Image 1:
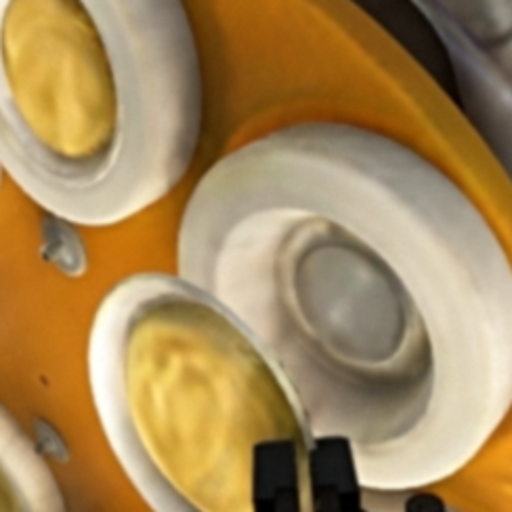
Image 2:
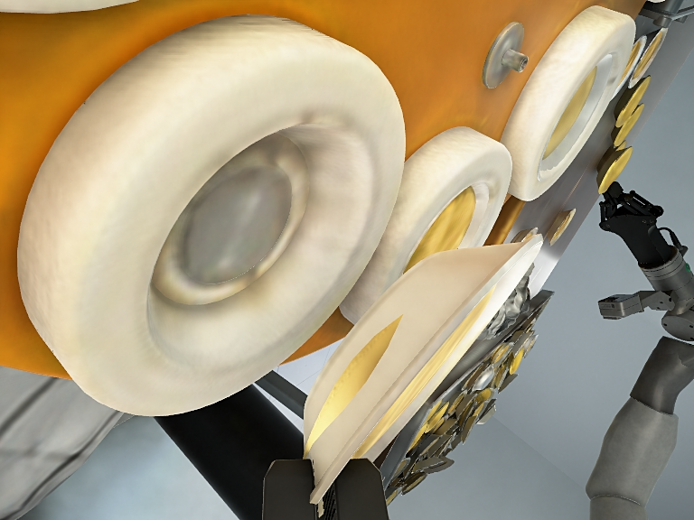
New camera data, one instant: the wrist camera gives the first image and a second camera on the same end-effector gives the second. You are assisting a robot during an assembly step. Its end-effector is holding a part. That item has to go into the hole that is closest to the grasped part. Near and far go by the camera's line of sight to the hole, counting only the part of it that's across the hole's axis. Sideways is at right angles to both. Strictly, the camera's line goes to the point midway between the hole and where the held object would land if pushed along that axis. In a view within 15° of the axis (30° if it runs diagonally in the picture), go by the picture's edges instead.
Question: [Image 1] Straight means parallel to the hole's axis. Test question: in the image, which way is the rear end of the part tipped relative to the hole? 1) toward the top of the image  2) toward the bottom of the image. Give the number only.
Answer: 1
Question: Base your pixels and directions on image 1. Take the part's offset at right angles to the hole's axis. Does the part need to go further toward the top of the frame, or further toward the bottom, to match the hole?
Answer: Further toward the top
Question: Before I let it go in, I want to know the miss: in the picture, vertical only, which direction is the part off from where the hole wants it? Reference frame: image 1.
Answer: Down
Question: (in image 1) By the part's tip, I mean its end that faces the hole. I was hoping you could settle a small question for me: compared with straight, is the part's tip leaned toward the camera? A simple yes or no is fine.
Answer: No
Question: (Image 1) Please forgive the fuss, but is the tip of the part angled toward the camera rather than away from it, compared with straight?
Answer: No
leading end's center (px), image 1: (234, 404)
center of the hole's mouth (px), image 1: (318, 333)
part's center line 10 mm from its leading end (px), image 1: (205, 421)
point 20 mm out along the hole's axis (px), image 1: (271, 371)
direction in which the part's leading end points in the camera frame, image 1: [0.65, -0.29, 0.70]
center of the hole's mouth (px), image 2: (275, 254)
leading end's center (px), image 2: (378, 335)
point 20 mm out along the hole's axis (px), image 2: (332, 299)
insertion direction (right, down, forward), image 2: [-0.73, -0.54, 0.42]
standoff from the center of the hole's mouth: 34.5 mm
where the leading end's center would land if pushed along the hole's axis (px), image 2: (274, 253)
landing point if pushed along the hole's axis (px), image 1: (319, 337)
